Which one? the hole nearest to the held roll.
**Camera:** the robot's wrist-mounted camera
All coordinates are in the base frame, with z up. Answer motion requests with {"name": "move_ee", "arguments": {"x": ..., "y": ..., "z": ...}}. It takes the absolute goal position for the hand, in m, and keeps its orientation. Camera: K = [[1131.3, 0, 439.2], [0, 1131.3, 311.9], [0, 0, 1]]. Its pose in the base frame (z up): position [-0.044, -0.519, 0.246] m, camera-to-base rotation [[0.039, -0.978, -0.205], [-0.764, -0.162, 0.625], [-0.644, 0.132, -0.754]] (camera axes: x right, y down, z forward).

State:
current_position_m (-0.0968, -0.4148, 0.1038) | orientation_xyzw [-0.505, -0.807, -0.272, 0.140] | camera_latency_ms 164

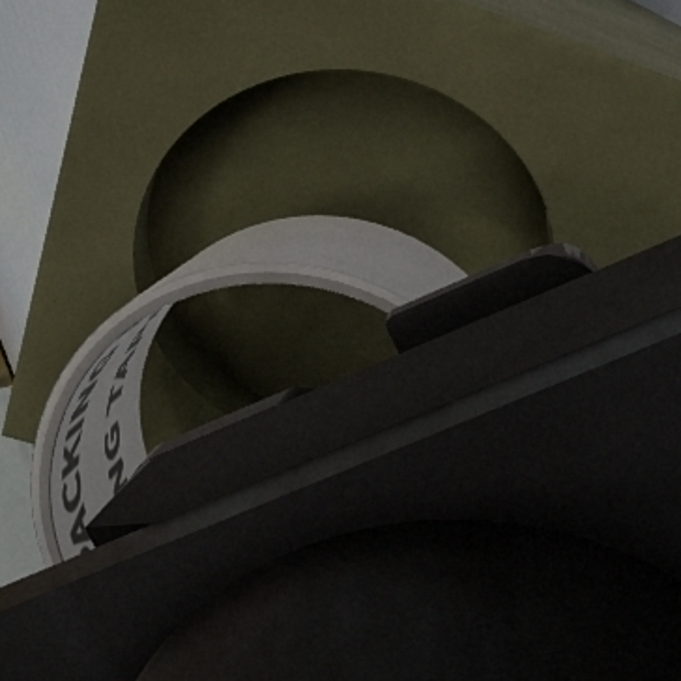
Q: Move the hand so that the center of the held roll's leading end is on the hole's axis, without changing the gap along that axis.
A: {"name": "move_ee", "arguments": {"x": -0.0712, "y": -0.4222, "z": 0.1069}}
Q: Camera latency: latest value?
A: 164 ms
